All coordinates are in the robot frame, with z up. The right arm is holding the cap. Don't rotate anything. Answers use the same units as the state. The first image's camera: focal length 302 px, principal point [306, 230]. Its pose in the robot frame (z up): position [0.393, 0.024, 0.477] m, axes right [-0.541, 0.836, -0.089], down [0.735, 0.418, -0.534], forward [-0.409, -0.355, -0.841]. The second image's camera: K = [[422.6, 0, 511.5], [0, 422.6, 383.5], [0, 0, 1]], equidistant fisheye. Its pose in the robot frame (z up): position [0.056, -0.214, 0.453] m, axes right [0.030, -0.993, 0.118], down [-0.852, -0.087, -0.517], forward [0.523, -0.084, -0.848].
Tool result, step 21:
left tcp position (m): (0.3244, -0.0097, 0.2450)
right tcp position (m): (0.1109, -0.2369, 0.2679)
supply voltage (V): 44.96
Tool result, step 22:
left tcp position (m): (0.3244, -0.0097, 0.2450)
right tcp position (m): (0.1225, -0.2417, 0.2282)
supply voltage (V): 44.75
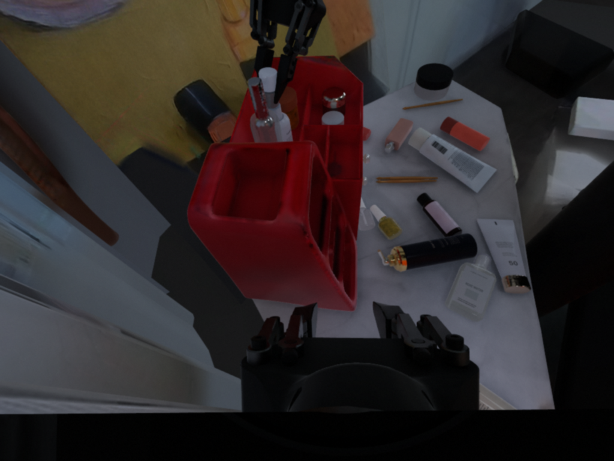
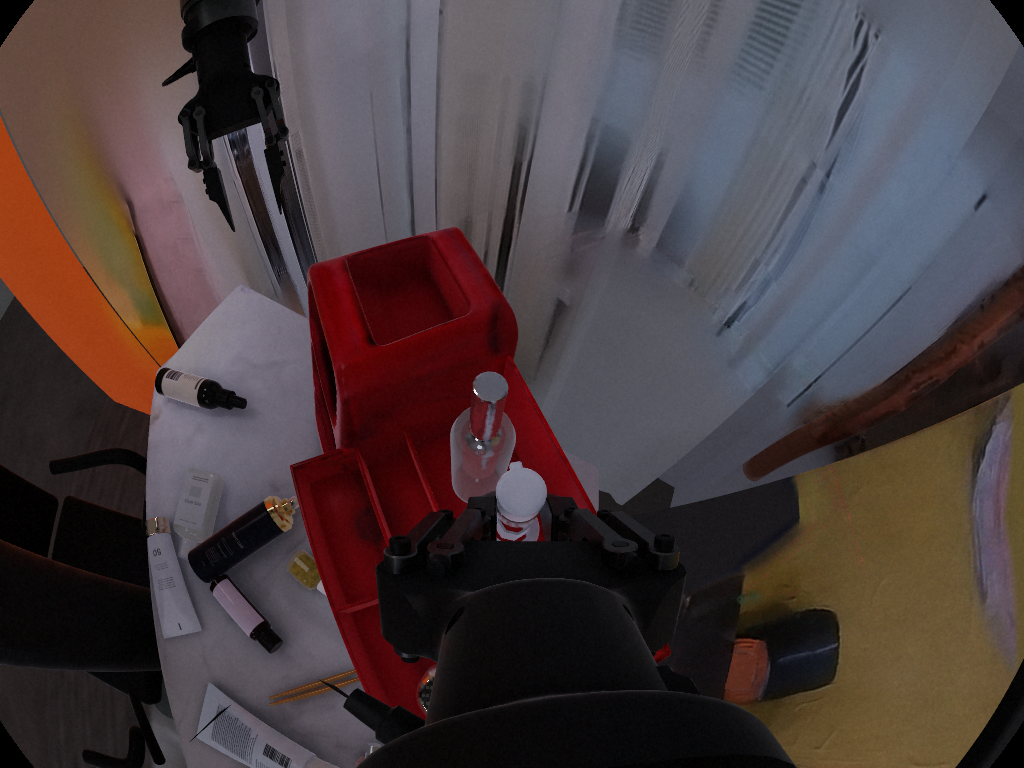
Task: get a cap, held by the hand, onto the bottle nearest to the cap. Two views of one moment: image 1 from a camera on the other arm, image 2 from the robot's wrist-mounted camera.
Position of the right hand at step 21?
(0.1109, -0.2369, 0.2679)
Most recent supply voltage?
44.75 V
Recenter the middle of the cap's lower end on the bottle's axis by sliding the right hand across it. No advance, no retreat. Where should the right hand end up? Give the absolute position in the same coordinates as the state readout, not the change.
(0.1169, -0.2414, 0.2282)
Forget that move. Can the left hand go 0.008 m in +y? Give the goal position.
(0.3244, -0.0017, 0.2450)
